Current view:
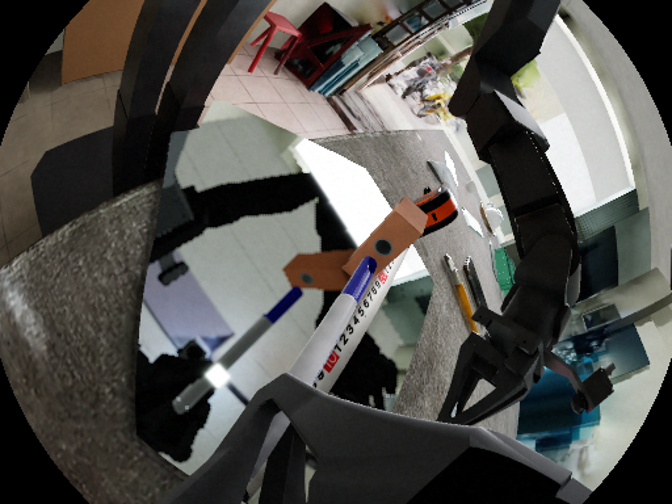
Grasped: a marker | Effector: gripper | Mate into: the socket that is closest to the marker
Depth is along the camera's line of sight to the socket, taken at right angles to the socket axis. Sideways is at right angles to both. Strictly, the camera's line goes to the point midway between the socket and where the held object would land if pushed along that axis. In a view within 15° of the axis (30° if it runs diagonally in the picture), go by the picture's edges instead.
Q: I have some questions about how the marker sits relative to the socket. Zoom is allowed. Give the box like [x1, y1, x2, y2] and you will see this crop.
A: [310, 200, 450, 340]
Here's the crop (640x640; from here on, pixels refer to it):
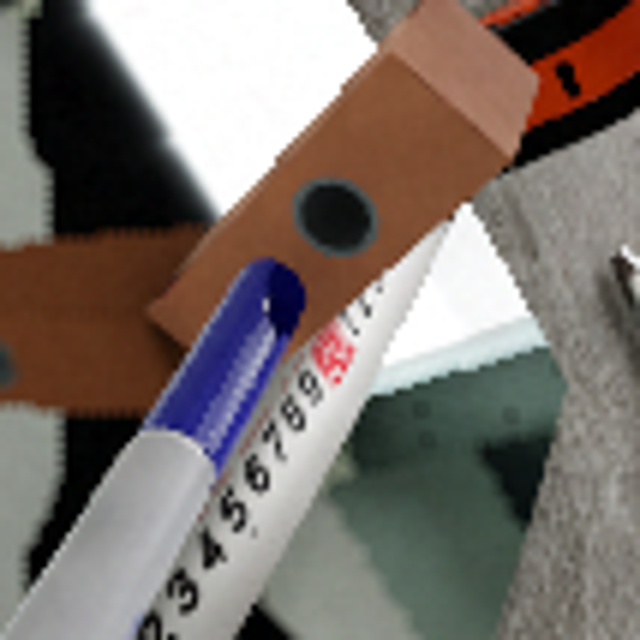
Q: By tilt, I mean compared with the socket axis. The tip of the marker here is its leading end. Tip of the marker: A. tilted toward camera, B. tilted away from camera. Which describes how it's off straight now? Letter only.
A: B
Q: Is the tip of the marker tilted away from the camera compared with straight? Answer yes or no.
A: yes
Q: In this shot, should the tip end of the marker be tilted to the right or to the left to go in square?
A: It should be tilted to the right.
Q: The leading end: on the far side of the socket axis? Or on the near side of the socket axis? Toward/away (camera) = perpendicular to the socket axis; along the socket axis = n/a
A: Far side
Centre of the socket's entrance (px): x=335, y=217
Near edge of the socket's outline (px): x=351, y=190
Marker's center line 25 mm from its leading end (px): x=213, y=396
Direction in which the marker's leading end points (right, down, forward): [0.39, -0.45, 0.80]
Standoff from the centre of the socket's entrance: 17.6 mm
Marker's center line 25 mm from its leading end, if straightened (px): x=198, y=406
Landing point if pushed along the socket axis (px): x=313, y=226
